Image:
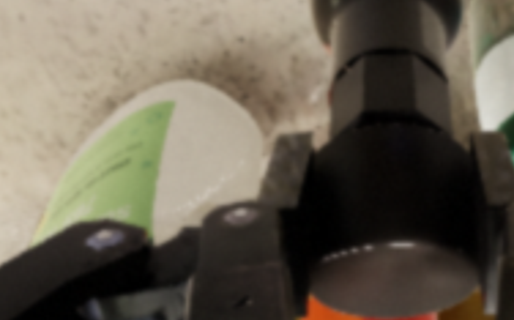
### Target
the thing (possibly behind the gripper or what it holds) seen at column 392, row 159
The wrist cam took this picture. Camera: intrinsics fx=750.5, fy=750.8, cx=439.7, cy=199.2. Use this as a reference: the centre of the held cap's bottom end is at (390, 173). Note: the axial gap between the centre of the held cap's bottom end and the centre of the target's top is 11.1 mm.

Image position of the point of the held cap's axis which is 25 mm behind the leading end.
(393, 283)

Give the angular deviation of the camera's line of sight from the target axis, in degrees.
39.6°

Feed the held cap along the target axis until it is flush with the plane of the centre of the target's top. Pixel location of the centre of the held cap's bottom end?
(390, 140)

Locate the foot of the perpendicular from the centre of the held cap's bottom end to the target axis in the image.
(393, 193)

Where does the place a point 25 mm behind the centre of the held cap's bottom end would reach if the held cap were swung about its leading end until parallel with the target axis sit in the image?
(393, 263)

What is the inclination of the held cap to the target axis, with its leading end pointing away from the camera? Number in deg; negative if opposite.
-14.9

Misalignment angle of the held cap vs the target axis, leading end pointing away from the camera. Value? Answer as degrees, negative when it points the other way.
-14.9

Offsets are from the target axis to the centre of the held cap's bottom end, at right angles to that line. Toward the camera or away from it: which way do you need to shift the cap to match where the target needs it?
Away

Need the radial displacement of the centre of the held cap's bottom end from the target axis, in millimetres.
5.5 mm
